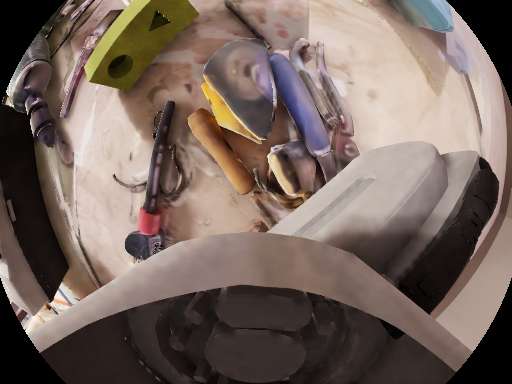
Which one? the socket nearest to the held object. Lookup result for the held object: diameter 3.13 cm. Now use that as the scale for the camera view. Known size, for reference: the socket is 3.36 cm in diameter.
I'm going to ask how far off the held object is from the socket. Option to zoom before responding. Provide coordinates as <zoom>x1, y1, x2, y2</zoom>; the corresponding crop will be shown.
<zoom>60, 20, 340, 300</zoom>
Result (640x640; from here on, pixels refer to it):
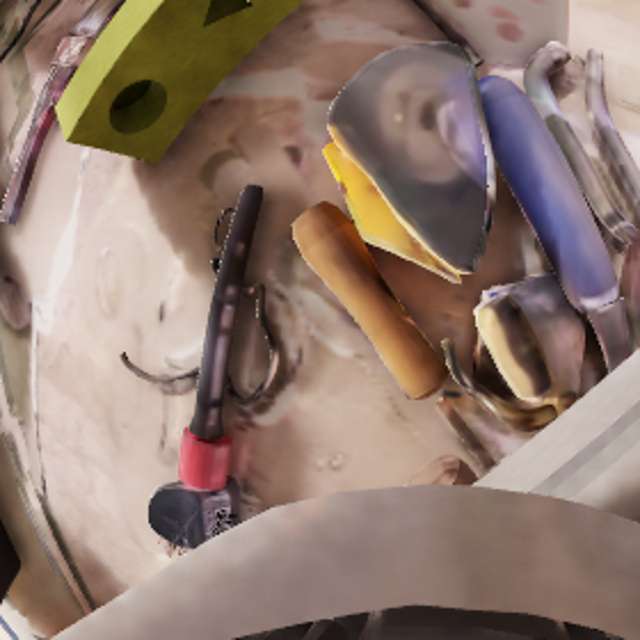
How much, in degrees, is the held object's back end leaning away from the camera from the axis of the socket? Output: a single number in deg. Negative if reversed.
16
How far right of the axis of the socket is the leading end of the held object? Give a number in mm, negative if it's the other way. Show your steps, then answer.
Leading end at [422, 480], socket at [138, 107]
Gap along the axis ≈ 231.4 mm
Pushed straight in, it lands at [149, 99]
Its miss has a component of 13.7 px right
Scale that way ≈ 1.94 px/mm
Offset = 13.7 / 1.94 = 7.1 mm
=> 7.1
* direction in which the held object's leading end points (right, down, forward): [-0.62, -0.72, -0.32]
